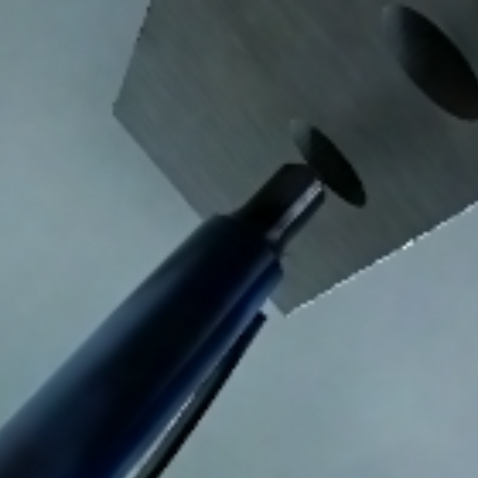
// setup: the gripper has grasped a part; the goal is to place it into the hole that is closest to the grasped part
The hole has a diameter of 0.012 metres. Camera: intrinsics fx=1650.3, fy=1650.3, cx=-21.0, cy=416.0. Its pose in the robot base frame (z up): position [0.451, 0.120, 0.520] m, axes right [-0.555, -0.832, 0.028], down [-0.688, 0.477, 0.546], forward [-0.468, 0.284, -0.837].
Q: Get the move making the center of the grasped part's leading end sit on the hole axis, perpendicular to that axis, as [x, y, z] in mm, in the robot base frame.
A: [-2.0, 1.1, -3.0]

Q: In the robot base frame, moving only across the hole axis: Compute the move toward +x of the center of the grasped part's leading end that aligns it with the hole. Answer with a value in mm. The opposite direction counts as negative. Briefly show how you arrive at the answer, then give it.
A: Move toward the bottom of the picture ≈ 0.2 mm, along [-0.88, -0.17, 0.45]
Move away from the viewer ≈ 3.8 mm, along [-0.48, 0.31, -0.82]
x: 0.2 × -0.88 + 3.8 × -0.48 = -2.0 mm
Final answer: -2.0

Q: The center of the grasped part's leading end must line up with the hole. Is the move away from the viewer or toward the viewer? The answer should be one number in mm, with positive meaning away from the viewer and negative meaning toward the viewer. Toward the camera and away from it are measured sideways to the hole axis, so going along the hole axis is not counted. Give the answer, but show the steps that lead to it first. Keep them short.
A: Leading end at (312, 173), hole at (327, 162)
Gap along the axis ≈ 3.0 mm
Pushed straight in, it lands at (334, 154)
Its miss has a component of 10.7 px toward the viewer
Scale that way ≈ 2.84 px/mm
Offset = 10.7 / 2.84 = 3.8 mm
Final answer: +3.8

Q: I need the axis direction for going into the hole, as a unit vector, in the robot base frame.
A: [0.00, -0.93, -0.36]

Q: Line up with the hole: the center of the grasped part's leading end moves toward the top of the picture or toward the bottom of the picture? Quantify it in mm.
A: down, 0.2 mm

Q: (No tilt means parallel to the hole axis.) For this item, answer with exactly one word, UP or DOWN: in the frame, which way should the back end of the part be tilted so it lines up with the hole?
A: UP

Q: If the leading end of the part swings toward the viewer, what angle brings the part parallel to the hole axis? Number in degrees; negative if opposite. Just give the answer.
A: +8

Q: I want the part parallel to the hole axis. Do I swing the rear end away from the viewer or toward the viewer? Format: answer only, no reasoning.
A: away
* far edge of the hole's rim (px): (315, 173)
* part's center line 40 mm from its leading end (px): (60, 455)
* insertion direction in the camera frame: [0.77, -0.64, 0.03]
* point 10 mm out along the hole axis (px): (255, 223)
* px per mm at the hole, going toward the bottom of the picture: 9.4
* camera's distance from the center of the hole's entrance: 18.1 cm
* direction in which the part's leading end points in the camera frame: [0.66, -0.73, 0.18]
